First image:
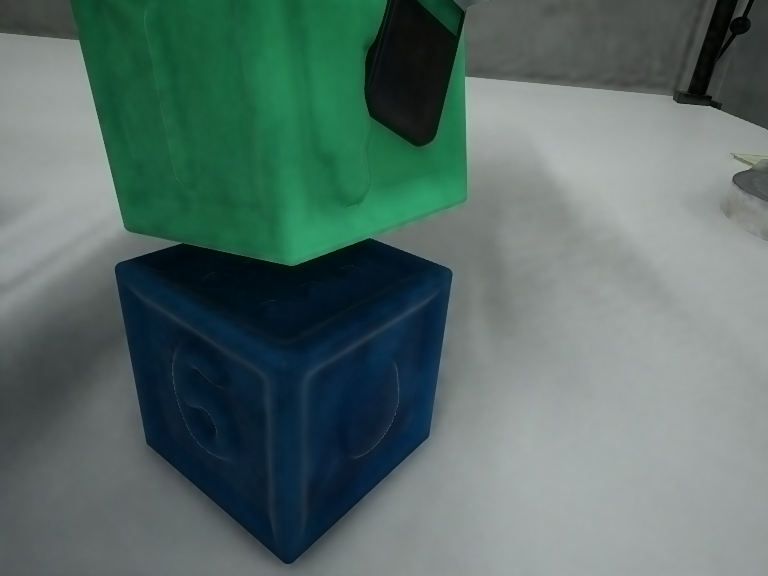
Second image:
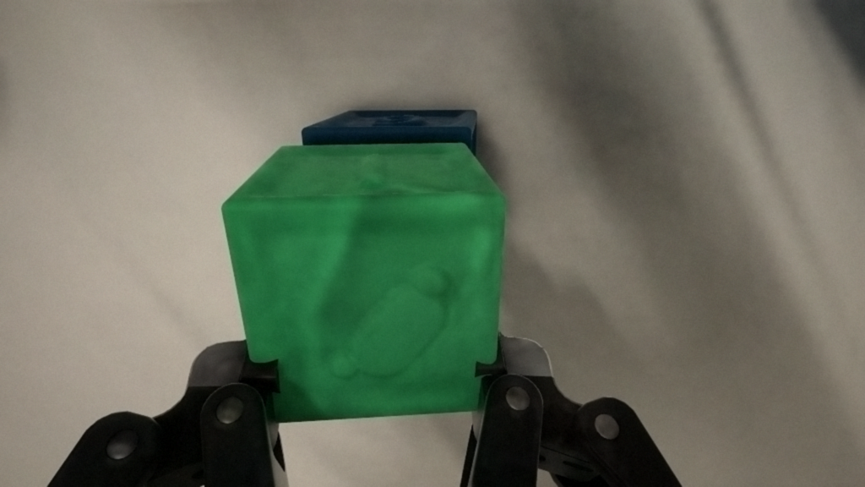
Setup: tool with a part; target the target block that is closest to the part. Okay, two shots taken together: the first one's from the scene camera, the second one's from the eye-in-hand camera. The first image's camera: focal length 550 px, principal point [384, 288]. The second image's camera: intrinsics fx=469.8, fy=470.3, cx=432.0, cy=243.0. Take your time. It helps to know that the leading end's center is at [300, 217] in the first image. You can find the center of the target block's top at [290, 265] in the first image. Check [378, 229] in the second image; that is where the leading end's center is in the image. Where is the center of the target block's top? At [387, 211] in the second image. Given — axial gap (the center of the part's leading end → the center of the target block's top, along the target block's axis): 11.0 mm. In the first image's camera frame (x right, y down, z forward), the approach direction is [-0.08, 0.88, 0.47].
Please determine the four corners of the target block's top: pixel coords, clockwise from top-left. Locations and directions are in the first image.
[110, 262], [294, 205], [456, 267], [284, 367]
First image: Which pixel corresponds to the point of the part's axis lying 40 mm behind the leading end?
[276, 17]
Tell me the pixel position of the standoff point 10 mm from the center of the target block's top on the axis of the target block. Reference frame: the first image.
[290, 224]
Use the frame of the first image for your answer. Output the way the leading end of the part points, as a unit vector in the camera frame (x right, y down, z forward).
[0.07, 0.94, 0.34]
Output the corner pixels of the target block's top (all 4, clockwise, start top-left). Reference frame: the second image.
[298, 127], [471, 127], [469, 287], [317, 281]
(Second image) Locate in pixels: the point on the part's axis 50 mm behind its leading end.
[373, 313]
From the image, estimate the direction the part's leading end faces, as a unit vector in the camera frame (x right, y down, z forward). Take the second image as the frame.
[-0.08, -0.40, 0.91]
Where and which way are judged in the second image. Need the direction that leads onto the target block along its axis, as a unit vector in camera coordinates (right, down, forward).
[0.12, -0.37, 0.92]
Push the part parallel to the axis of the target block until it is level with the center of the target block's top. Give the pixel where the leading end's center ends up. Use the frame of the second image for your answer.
[386, 217]
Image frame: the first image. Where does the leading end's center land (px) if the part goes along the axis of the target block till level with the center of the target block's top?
[300, 262]
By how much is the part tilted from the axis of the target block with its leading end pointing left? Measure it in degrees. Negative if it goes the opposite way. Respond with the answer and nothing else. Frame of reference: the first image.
-7
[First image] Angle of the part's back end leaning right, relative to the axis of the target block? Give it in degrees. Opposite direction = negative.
-7
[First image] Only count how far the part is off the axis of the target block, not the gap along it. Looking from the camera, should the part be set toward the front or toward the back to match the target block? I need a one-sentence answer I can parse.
It should be set toward the front.
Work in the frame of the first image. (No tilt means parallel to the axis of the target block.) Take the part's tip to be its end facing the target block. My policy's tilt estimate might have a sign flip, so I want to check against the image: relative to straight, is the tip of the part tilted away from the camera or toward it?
The tip is tilted toward the camera.
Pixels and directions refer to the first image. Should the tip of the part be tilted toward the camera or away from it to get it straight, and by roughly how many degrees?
Away from the camera, 9°
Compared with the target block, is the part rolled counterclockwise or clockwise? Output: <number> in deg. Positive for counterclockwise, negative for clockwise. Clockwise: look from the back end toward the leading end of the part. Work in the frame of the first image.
-1
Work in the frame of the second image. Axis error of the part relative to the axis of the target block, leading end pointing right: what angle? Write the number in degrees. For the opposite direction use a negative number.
-12
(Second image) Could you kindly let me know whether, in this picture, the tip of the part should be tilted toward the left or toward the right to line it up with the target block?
The tip should be tilted toward the right.
